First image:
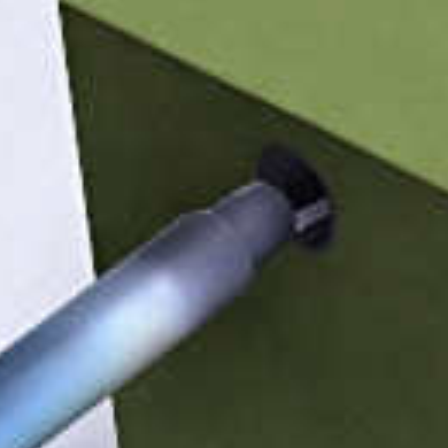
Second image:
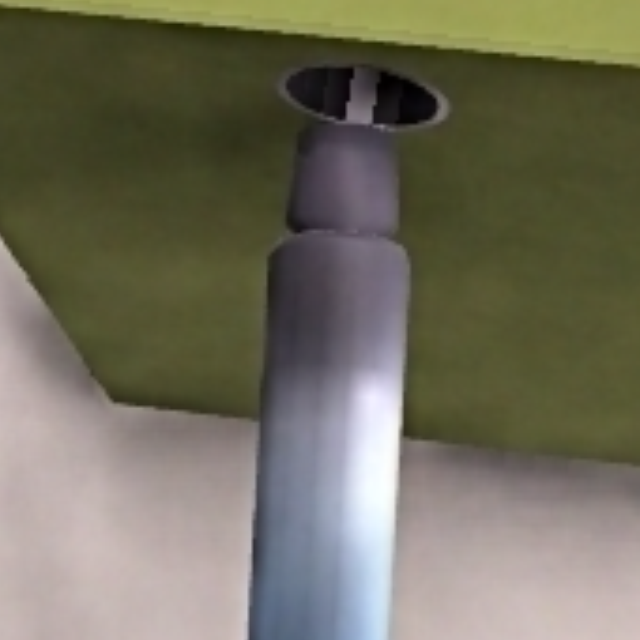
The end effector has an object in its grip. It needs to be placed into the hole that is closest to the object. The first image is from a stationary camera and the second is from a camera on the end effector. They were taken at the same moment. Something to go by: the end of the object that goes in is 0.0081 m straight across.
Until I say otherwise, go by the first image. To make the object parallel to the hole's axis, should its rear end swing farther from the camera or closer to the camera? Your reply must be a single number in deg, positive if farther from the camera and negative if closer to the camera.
1.8

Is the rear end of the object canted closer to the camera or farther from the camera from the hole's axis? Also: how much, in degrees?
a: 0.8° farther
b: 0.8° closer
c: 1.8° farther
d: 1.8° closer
d

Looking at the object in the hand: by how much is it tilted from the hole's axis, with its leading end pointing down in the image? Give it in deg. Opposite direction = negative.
-6.8

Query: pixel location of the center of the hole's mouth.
[296, 199]

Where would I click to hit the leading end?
[271, 210]

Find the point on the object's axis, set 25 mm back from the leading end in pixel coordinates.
[63, 367]

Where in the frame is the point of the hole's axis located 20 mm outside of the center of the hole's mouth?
[111, 300]

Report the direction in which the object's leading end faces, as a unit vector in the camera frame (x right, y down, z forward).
[0.66, -0.51, 0.55]

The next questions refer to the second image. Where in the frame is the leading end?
[346, 136]

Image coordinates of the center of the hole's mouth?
[362, 96]

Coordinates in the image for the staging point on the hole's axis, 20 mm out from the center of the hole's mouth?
[304, 443]

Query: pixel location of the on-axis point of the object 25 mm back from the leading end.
[321, 579]

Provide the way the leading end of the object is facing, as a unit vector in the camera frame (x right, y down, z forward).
[0.06, -1.00, -0.03]

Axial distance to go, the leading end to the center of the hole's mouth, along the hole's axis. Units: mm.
2 mm

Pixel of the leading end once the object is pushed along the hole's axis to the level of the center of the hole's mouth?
[353, 97]

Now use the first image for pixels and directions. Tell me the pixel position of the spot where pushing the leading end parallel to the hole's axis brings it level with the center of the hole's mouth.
[292, 199]

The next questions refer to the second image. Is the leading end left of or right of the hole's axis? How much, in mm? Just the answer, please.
left, 1 mm

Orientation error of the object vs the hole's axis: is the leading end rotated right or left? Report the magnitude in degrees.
left, 6.3°

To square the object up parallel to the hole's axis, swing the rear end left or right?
left
